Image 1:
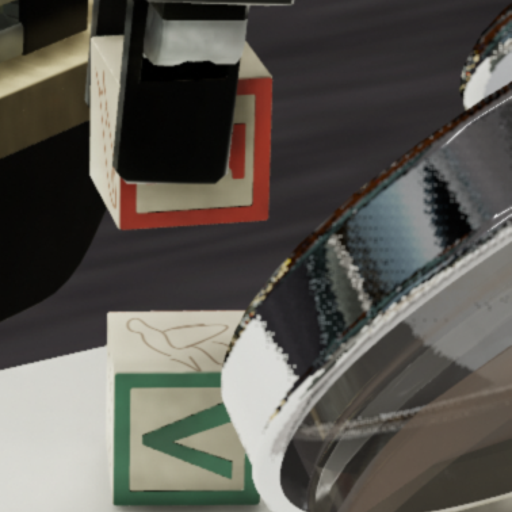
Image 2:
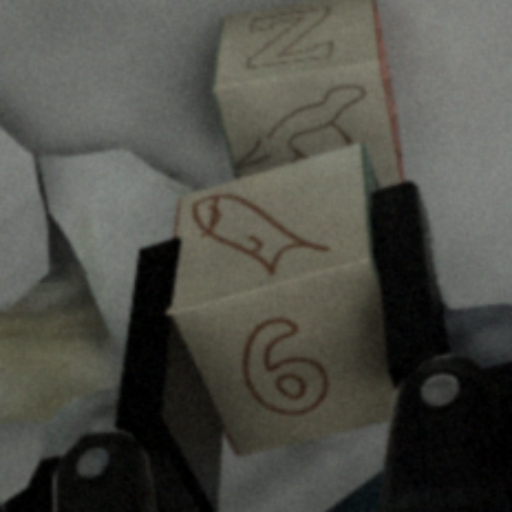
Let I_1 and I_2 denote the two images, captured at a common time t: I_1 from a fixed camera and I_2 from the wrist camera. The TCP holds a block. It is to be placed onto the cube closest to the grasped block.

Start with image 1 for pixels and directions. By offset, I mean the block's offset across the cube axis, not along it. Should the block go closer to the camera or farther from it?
Farther
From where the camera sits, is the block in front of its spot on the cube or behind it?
in front
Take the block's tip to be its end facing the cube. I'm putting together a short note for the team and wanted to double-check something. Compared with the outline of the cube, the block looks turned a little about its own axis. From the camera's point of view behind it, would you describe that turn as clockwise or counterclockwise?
Counterclockwise
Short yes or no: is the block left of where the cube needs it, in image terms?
Yes
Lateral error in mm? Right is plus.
-1.8 mm
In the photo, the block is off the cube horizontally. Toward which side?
The left side
